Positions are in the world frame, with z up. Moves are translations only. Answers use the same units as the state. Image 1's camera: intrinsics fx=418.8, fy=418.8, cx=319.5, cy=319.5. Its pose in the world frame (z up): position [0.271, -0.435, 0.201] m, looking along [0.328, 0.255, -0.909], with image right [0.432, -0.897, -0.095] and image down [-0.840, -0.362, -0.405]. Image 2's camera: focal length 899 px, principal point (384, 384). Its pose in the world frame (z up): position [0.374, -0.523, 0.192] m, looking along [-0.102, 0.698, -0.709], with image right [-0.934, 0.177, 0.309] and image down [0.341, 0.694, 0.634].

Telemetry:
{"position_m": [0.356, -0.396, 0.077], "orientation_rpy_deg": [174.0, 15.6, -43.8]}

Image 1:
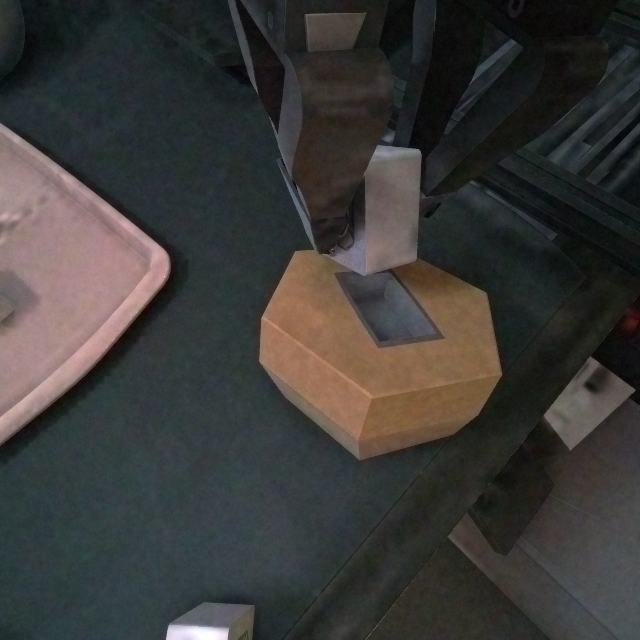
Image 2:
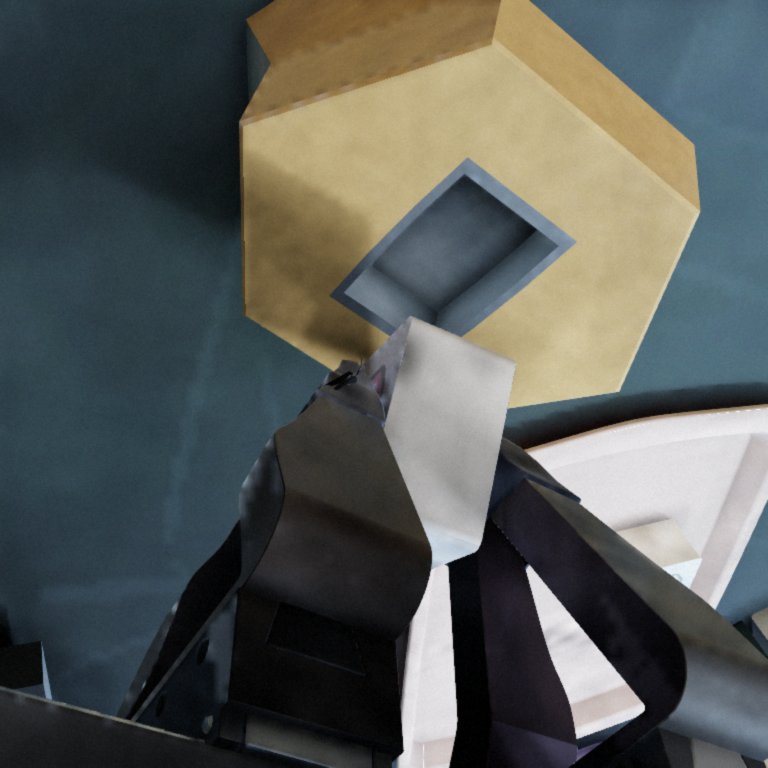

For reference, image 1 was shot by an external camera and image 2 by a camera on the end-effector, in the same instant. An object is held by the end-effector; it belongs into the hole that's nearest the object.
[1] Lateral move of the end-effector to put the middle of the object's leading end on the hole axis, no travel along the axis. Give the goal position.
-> [0.352, -0.410, 0.079]
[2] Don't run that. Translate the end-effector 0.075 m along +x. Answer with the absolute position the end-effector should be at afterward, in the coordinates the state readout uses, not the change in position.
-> [0.431, -0.396, 0.077]
